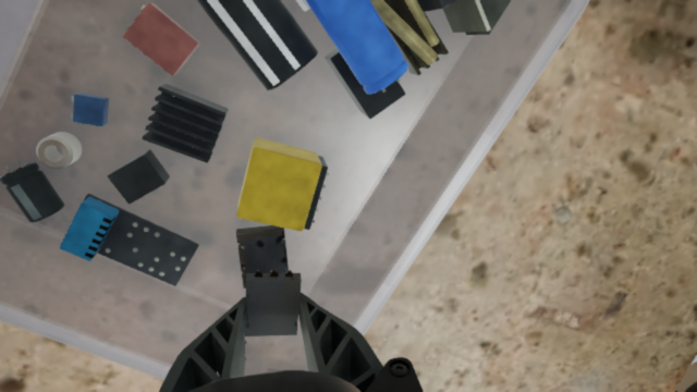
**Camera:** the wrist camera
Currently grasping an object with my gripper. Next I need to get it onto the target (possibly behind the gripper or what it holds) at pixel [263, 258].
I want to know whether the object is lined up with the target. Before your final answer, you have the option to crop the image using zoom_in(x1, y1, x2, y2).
zoom_in(190, 200, 340, 350)
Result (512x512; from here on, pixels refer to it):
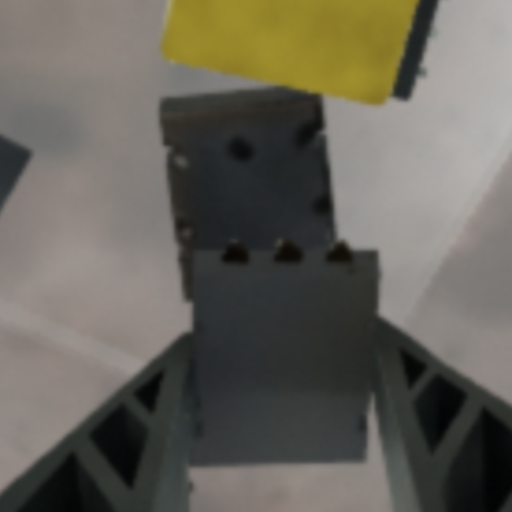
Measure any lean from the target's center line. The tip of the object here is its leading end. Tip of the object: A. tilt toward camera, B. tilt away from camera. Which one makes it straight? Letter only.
B
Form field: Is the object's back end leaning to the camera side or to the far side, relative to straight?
The back end leans 7° to the far side.
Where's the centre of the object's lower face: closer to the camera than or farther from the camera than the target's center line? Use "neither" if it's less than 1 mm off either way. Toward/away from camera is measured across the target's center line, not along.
farther
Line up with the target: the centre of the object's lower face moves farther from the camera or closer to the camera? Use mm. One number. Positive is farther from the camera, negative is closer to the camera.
-6.7
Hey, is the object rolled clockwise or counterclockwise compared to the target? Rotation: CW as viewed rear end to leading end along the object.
clockwise
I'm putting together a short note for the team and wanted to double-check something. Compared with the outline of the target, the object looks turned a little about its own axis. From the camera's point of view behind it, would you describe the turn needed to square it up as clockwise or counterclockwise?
Counterclockwise
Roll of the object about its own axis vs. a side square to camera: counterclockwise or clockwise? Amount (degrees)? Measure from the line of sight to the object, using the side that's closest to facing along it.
clockwise, 4 deg
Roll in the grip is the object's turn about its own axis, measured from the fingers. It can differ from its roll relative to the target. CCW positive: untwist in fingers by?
+6°
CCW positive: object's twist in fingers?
-6°
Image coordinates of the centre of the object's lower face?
(282, 345)
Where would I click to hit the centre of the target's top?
(252, 201)
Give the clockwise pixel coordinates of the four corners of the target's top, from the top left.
(156, 112), (323, 94), (342, 285), (182, 304)
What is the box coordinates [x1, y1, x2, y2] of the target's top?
[156, 94, 342, 304]
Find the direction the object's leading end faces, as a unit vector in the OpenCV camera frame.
[-0.16, -0.43, 0.89]
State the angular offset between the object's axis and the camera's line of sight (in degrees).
38 deg
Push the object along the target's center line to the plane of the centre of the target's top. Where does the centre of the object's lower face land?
(281, 250)
